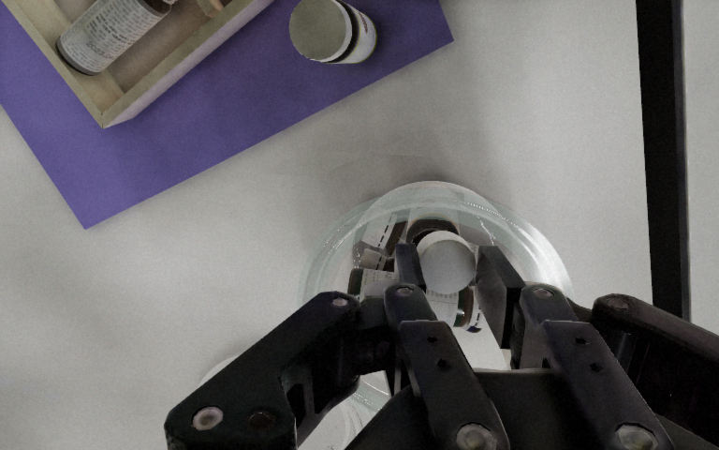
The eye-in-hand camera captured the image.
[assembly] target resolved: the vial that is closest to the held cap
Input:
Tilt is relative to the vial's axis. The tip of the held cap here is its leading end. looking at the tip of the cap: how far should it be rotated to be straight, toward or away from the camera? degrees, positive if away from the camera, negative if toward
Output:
-6.2°
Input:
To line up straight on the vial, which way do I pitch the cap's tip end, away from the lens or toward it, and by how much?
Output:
Toward the lens, 6.2°
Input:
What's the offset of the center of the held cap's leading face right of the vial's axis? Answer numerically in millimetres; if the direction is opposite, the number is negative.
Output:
3
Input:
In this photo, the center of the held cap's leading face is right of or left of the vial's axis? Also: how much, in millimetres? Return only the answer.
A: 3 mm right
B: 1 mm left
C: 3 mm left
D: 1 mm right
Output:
A
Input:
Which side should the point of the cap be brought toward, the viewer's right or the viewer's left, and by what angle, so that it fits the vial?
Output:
The viewer's right, 8.3°
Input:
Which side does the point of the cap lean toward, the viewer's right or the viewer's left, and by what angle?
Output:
The viewer's left, 8.3°
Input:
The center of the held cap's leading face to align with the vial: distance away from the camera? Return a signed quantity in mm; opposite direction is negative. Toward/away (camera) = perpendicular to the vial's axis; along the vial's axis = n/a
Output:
3
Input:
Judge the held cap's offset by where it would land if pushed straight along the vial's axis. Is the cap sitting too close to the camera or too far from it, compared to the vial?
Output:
Too close
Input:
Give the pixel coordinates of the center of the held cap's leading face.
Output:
(441, 256)
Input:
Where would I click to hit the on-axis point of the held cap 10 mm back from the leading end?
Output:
(445, 264)
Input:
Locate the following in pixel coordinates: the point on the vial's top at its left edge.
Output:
(410, 250)
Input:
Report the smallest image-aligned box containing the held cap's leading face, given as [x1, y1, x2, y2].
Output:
[414, 230, 467, 280]
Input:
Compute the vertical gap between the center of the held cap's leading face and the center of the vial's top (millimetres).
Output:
13
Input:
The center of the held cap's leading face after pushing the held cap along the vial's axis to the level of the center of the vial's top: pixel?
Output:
(440, 242)
